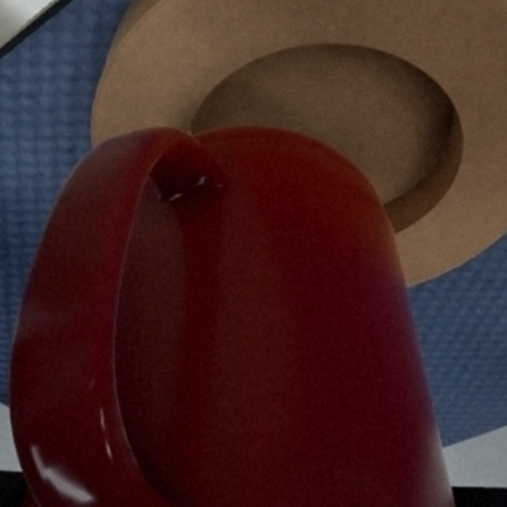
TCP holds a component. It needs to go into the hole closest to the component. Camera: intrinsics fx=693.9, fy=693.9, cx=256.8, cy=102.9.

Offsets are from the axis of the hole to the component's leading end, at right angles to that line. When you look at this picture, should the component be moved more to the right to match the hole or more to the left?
right
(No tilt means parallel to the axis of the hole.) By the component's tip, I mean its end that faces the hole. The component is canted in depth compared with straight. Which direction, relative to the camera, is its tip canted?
Away from the camera
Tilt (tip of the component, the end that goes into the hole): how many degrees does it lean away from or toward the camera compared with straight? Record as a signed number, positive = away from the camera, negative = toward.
2°
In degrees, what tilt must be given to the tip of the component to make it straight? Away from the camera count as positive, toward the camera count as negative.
-2°
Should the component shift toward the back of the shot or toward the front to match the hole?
Toward the front
